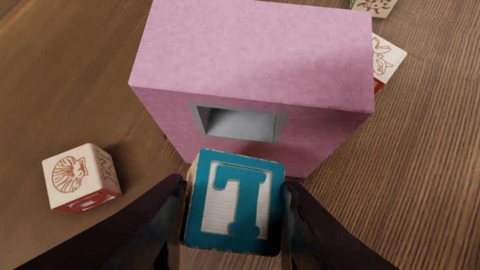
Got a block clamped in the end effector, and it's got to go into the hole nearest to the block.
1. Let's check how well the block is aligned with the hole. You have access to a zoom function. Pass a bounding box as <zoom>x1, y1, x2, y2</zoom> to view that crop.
<zoom>80, 10, 340, 270</zoom>
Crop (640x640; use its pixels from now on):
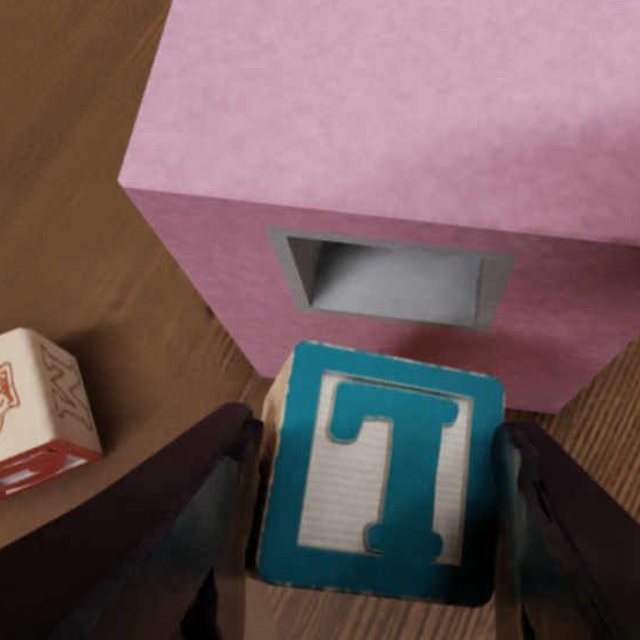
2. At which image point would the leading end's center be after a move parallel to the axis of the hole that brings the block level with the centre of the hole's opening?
x=391, y=278
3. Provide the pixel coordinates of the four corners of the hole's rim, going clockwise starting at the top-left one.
x=286, y=236, x=495, y=260, x=474, y=327, x=310, y=307
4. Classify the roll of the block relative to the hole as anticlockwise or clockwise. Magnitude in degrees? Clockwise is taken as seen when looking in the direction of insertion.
Clockwise, 17°
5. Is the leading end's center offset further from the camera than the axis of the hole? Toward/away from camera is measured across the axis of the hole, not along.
No
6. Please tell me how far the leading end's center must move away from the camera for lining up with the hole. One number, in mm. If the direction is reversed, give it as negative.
+3.9
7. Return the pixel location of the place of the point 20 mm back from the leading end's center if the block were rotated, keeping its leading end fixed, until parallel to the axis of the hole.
x=356, y=514
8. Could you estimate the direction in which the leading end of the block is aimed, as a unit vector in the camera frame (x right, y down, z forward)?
[0.11, -0.93, 0.36]
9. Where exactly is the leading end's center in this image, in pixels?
x=376, y=381
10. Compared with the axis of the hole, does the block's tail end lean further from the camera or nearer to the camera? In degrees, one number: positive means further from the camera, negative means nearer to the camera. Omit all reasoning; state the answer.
-1
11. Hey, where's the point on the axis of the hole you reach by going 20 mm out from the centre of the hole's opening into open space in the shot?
x=374, y=402
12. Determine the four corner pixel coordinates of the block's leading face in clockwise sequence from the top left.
x=296, y=335, x=505, y=376, x=434, y=415, x=268, y=385
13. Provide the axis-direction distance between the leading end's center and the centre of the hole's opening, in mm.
17.5 mm
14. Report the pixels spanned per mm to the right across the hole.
5.9
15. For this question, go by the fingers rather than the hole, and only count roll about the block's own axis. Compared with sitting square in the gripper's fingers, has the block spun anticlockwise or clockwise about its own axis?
Clockwise
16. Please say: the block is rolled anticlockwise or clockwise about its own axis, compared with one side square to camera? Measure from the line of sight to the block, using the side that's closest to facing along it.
Clockwise
